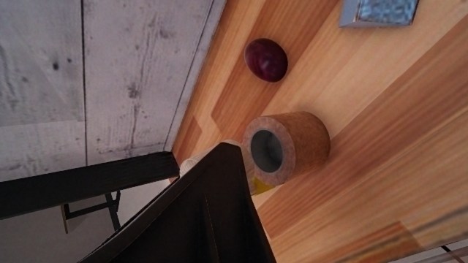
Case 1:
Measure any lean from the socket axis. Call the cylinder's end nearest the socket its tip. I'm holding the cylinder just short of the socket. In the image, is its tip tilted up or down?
Up
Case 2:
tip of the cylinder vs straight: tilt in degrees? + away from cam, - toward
+8°
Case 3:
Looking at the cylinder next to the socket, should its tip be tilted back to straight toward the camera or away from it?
Its tip should be tilted back toward the camera.
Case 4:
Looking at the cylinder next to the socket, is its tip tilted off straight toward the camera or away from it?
Its tip is tilted off away from the camera.
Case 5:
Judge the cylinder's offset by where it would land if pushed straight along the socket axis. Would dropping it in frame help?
No
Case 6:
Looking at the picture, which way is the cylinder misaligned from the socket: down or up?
Down
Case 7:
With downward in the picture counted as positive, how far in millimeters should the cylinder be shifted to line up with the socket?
-1 mm
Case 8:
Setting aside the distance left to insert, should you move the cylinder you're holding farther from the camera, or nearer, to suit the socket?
Farther
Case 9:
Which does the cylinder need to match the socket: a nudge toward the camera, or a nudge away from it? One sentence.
It needs a nudge away from the camera.
